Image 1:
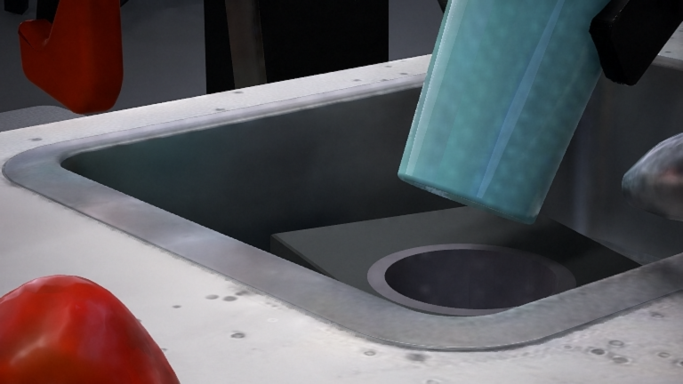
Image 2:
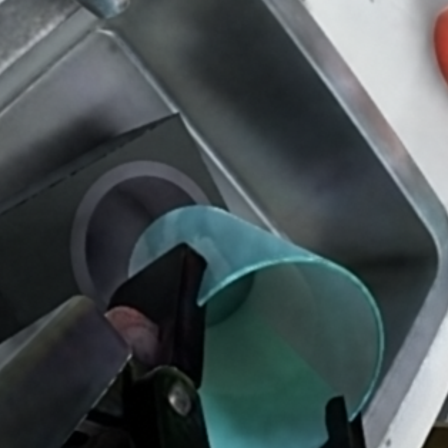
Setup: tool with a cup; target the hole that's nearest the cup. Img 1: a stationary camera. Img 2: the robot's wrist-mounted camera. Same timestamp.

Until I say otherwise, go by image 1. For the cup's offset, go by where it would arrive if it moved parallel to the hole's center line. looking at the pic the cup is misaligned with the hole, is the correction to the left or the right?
to the right
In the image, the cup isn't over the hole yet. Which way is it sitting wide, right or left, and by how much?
Left, 2.4 mm
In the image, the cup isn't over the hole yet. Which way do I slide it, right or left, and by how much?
Right, 2.4 mm
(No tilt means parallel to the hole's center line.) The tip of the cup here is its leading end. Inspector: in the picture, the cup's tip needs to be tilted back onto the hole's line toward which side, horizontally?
Right
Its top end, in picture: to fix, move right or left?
left
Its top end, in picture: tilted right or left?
right
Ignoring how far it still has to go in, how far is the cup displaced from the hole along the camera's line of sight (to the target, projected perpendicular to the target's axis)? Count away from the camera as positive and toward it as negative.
+6.6 mm
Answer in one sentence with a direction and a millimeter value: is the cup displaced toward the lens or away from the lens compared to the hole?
It is displaced 6.6 mm away from the lens.
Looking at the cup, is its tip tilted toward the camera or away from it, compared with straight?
toward
